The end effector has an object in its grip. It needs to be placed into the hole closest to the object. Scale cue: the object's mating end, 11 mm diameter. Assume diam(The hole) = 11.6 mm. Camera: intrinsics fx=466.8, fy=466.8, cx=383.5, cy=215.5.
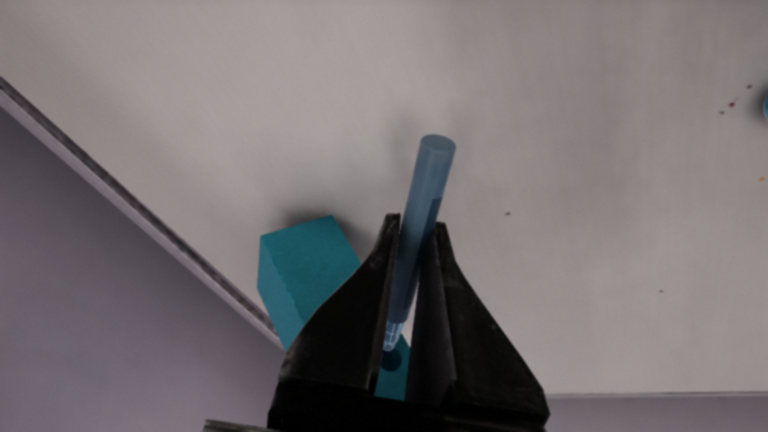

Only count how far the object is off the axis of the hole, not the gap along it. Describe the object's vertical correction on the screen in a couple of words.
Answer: Move it down

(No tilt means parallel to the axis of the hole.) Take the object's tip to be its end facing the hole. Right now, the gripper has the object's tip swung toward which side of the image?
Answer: Right

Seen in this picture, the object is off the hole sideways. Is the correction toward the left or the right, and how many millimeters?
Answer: Toward the right, 2.6 mm

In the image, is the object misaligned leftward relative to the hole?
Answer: Yes

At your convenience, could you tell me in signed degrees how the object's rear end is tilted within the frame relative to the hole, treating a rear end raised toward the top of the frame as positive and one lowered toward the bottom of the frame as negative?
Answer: +15.4°

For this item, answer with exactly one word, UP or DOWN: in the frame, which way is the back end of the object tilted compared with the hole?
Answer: UP
